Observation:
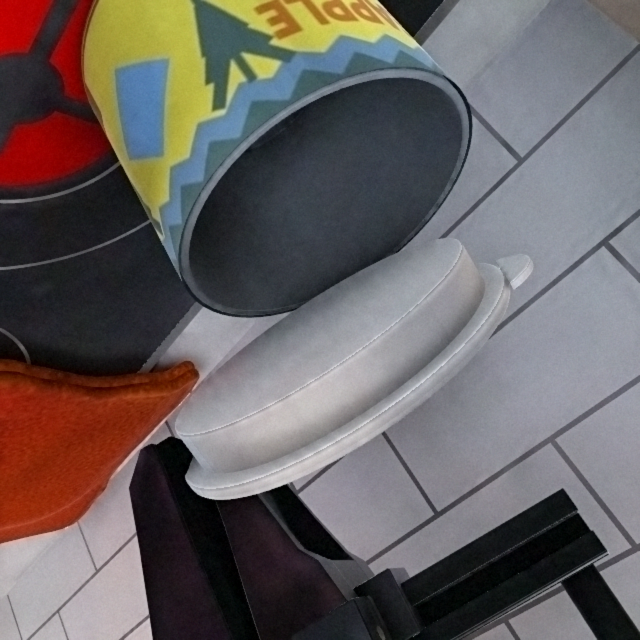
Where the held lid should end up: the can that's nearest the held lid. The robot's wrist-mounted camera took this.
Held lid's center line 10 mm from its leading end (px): (343, 373)
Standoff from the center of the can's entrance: 19.4 mm

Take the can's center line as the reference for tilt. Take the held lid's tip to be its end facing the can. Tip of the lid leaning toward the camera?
Yes

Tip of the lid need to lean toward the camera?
No
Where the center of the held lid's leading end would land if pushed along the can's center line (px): (264, 247)
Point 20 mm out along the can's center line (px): (388, 291)

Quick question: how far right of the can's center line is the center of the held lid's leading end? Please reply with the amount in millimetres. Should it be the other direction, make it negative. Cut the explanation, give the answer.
-14.6
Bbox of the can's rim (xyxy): [189, 79, 462, 311]
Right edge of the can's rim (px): (463, 127)
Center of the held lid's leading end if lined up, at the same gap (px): (386, 289)
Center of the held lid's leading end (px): (313, 327)
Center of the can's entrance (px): (333, 213)
